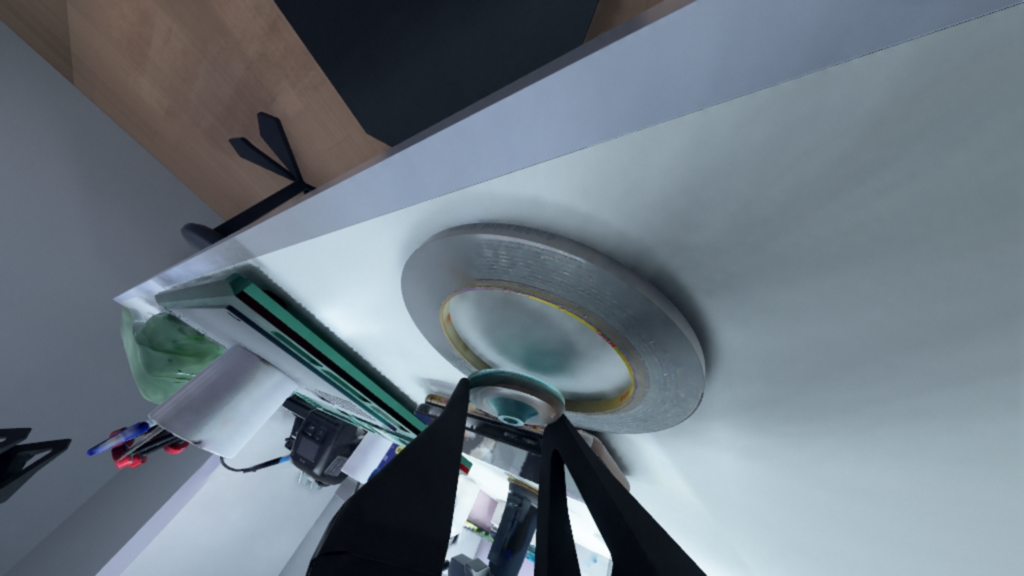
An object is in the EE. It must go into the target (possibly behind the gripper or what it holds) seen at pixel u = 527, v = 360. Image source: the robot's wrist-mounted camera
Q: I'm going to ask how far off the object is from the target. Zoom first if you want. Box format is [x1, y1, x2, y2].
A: [420, 226, 770, 576]
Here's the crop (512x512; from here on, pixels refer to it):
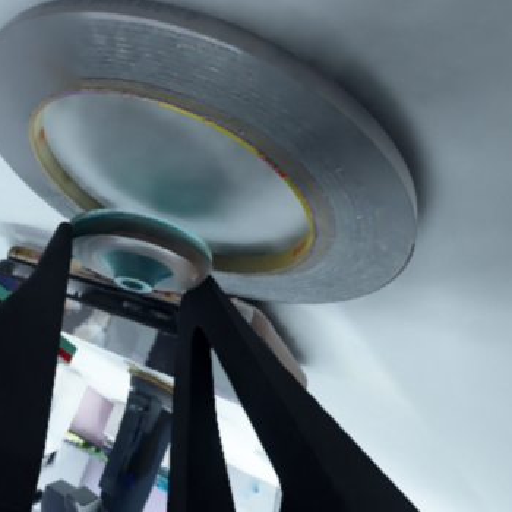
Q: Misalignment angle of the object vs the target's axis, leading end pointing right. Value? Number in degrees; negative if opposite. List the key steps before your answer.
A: Leading end at [140, 238]
10 mm back along its center line: [132, 271]
If it were straight, that would be at [126, 269]
The difference has a component of 6.6 px right
At about 3.56 px/mm, that's 6.6 / 3.56 = 1.9 mm
Its rear end leans asin(1.9 / 10) = 11° that way, so its leading end points left
=> -11
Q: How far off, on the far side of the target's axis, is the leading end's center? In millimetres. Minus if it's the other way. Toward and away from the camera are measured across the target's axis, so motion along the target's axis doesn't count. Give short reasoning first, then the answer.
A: Leading end at [140, 238], target at [157, 196]
Gap along the axis ≈ 5.9 mm
Pushed straight in, it lands at [147, 220]
Its miss has a component of 26.3 px away from the camera
Scale that way ≈ 1.47 px/mm
Offset = 26.3 / 1.47 = 17.9 mm
=> 17.9
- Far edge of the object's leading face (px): [130, 259]
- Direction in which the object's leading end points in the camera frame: [0.23, -0.75, 0.62]
